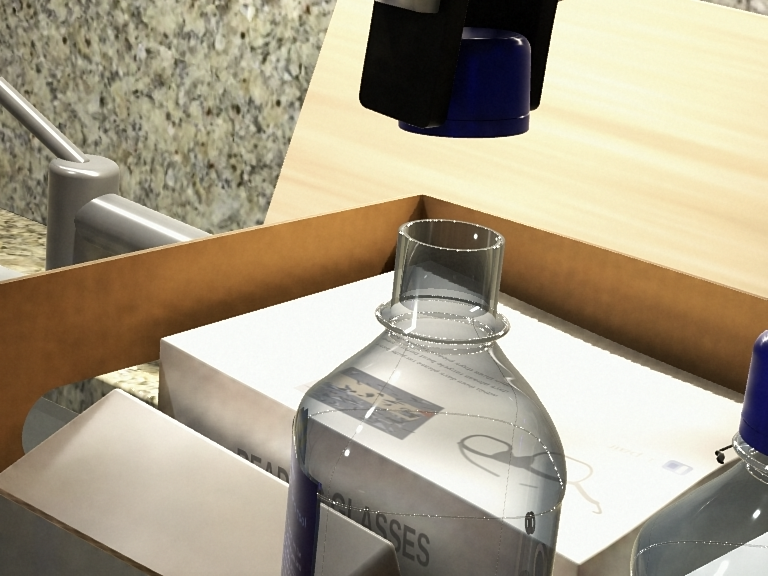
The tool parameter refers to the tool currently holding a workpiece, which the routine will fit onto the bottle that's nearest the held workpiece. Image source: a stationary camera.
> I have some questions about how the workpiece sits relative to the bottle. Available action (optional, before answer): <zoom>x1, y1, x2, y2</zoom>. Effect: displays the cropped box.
<zoom>270, 0, 610, 340</zoom>
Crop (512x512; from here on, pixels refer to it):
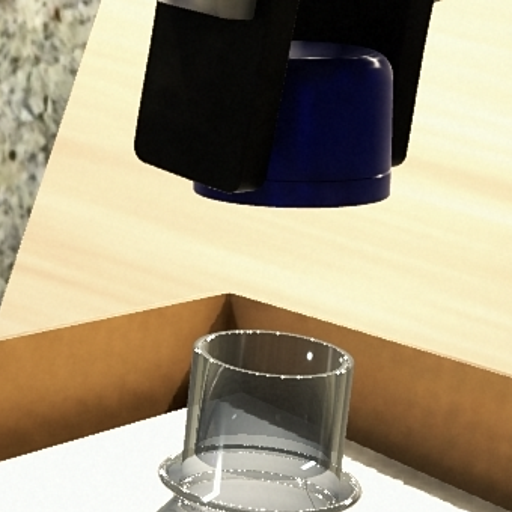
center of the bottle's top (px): [273, 354]
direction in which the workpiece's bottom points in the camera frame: [-0.02, 0.97, 0.23]
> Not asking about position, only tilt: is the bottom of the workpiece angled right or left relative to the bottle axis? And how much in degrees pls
right, 5°
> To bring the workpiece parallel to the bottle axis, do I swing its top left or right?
right
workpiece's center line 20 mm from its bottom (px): [295, 63]
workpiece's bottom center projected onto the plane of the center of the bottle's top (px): [274, 346]
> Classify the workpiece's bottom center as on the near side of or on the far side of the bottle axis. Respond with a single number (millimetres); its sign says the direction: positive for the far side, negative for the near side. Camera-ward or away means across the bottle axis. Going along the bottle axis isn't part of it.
4.0
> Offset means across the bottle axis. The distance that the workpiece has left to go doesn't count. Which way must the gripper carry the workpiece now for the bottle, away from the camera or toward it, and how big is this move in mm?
Toward the camera, 4.0 mm.
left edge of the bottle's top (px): [192, 345]
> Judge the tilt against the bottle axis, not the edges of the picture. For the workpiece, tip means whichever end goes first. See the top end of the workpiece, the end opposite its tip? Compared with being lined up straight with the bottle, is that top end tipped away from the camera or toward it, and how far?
Away from the camera, 5 degrees.
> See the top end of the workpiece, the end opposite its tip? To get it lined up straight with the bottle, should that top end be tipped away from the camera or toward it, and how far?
Toward the camera, 5 degrees.
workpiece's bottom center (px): [291, 193]
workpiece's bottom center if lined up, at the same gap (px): [291, 199]
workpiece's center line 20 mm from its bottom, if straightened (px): [305, 66]
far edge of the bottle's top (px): [276, 331]
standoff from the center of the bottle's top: 24.9 mm
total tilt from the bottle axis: 7°
